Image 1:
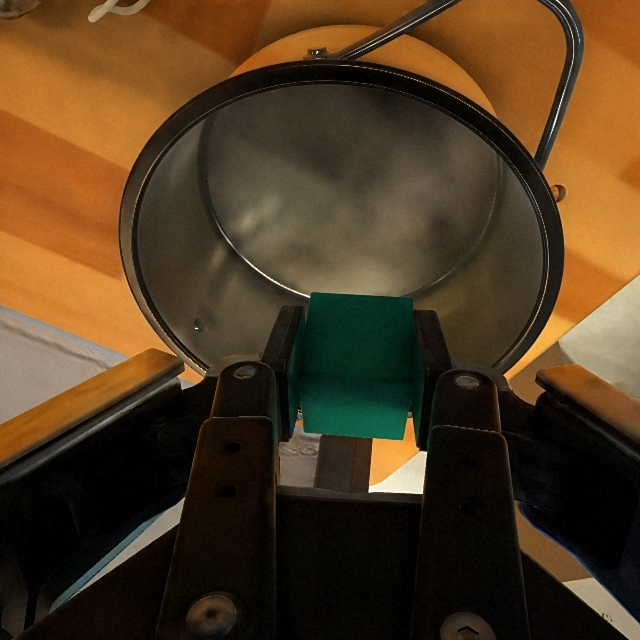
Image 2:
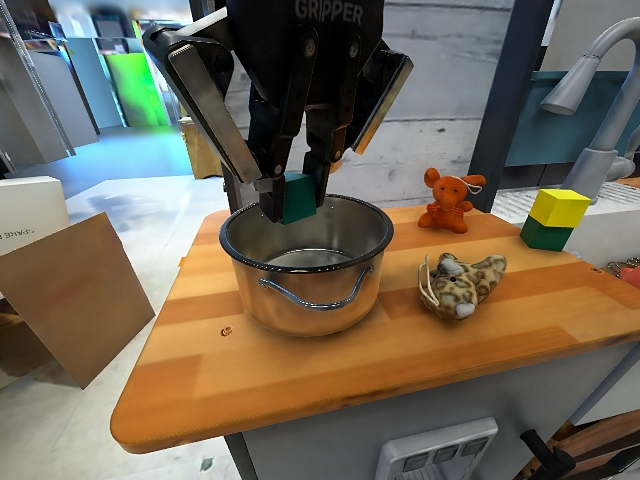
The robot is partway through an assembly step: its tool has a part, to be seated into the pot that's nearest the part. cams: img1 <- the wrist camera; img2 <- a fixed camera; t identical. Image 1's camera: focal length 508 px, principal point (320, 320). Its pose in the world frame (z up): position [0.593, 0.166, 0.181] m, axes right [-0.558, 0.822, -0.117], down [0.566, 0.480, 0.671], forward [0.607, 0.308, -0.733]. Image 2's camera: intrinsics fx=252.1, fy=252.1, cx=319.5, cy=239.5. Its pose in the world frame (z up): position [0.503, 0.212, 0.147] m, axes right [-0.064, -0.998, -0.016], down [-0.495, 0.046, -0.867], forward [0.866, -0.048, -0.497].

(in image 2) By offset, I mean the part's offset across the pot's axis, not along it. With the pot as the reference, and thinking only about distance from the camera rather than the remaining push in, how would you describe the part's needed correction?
Closer to the camera

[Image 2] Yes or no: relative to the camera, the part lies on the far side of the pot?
Yes

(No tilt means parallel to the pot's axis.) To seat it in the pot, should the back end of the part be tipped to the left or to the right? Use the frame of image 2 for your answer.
right

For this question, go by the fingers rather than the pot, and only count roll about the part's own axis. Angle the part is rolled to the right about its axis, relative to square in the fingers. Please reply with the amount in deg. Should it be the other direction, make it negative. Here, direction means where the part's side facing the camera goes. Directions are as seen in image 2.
0

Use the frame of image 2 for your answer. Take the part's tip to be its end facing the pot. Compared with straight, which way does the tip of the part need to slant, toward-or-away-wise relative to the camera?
Away from the camera

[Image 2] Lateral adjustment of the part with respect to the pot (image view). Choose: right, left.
Right
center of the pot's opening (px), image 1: (331, 294)
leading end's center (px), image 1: (359, 328)
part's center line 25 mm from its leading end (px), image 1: (354, 397)
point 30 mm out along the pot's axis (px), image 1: (319, 368)
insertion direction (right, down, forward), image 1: [0.12, -0.67, 0.73]
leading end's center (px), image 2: (290, 215)
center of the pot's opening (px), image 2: (307, 220)
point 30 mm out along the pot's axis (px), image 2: (305, 182)
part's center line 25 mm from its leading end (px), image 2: (285, 182)
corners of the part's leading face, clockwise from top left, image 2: (264, 216), (295, 206), (317, 214), (284, 225)
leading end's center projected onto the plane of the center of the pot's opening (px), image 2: (290, 220)
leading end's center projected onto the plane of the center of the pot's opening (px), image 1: (360, 319)
